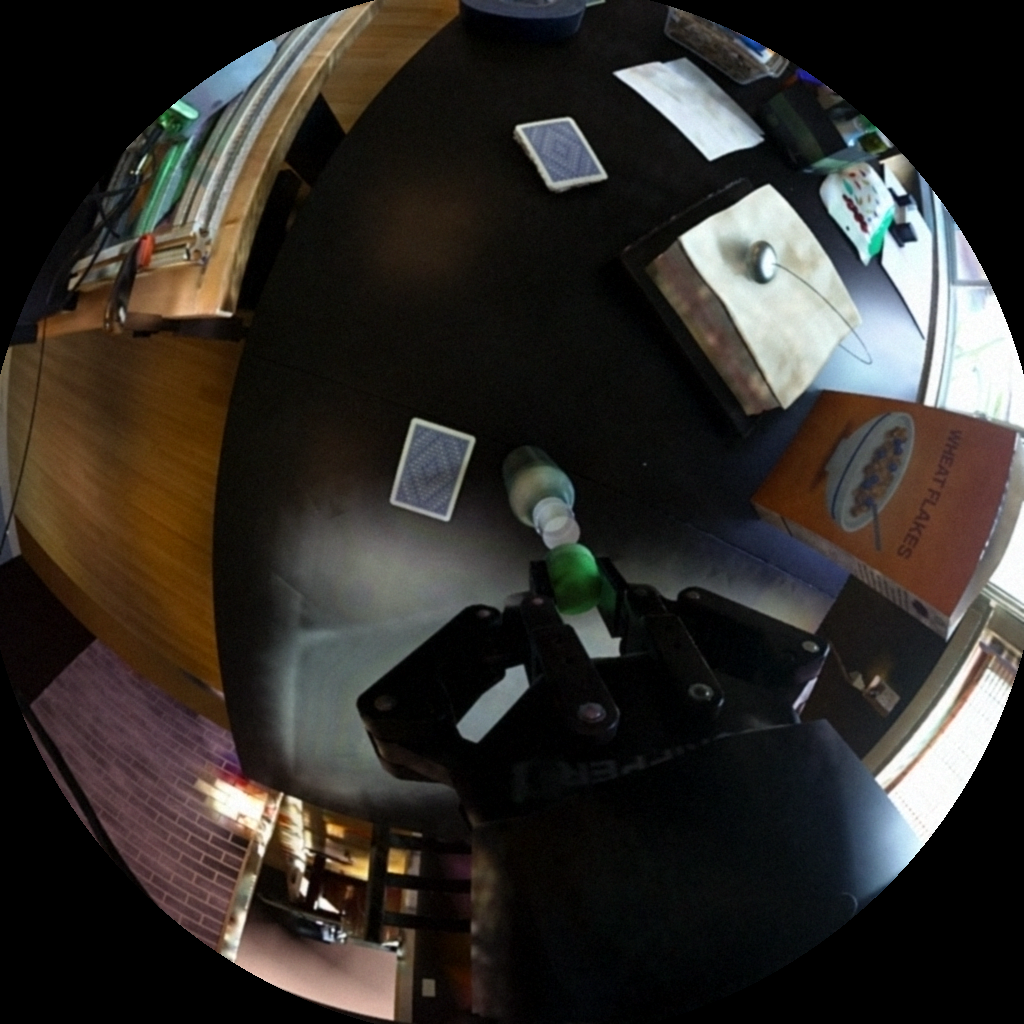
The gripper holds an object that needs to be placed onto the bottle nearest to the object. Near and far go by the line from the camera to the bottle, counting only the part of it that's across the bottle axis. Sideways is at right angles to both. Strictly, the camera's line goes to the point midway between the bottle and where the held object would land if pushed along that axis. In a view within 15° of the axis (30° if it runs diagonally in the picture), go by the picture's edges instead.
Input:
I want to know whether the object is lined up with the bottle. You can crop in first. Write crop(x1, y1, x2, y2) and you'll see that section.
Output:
crop(510, 480, 630, 600)
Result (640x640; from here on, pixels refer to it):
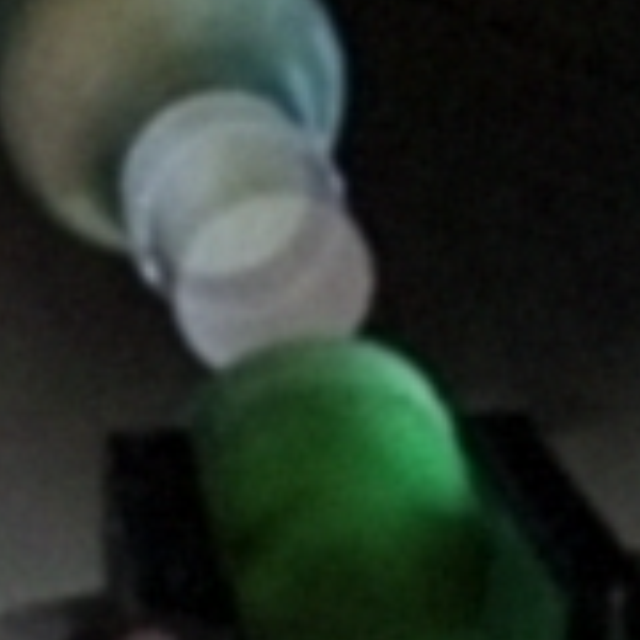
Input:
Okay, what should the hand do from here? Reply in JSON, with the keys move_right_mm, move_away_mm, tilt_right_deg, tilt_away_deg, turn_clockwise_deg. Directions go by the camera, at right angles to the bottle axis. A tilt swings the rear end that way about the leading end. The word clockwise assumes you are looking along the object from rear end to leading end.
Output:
{"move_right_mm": 4.1, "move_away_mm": -1.2, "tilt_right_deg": 5, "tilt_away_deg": -7, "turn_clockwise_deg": 0}
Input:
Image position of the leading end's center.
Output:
(305, 452)
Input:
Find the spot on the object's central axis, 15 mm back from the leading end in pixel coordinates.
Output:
(335, 557)
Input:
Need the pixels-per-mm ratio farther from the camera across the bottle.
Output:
8.7
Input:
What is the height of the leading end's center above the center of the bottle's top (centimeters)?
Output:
3.0
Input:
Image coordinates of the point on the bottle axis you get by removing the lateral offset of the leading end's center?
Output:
(342, 421)
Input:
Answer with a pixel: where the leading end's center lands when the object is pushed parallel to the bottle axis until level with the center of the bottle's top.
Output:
(242, 316)
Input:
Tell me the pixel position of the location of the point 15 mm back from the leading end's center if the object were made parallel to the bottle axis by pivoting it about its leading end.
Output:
(343, 535)
